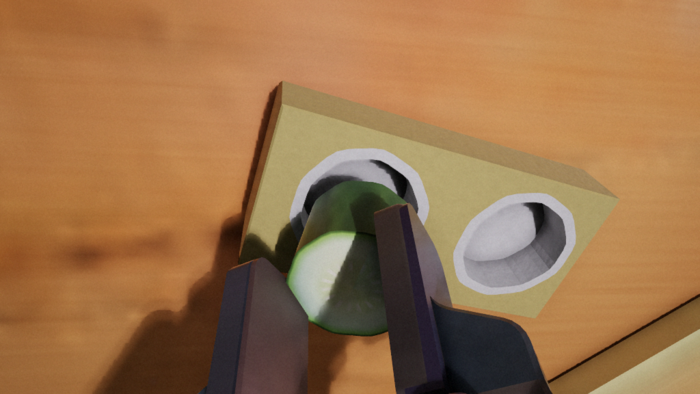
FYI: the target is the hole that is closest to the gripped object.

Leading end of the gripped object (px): [362, 231]
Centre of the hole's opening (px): [359, 212]
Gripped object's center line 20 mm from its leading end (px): [353, 280]
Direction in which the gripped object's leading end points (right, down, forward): [0.12, -0.49, 0.87]
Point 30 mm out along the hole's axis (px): [378, 286]
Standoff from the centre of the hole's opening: 5.6 mm
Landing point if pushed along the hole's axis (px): [359, 220]
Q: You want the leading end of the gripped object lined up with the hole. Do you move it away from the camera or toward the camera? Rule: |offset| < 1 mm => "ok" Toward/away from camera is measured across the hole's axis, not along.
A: Toward
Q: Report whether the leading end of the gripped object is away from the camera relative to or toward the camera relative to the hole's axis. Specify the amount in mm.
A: Away, 2.4 mm
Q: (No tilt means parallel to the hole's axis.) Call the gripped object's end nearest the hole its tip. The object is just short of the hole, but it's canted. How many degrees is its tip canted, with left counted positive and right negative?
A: -13°
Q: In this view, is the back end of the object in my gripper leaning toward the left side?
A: Yes
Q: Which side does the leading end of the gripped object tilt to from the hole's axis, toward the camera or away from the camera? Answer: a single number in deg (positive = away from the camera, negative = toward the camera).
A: 4
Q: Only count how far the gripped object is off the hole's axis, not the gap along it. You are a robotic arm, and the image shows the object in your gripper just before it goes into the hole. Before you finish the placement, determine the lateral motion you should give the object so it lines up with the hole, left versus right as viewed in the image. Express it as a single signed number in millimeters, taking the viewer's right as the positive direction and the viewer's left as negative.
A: +0.7 mm
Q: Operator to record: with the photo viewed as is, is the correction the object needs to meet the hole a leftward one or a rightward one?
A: Rightward
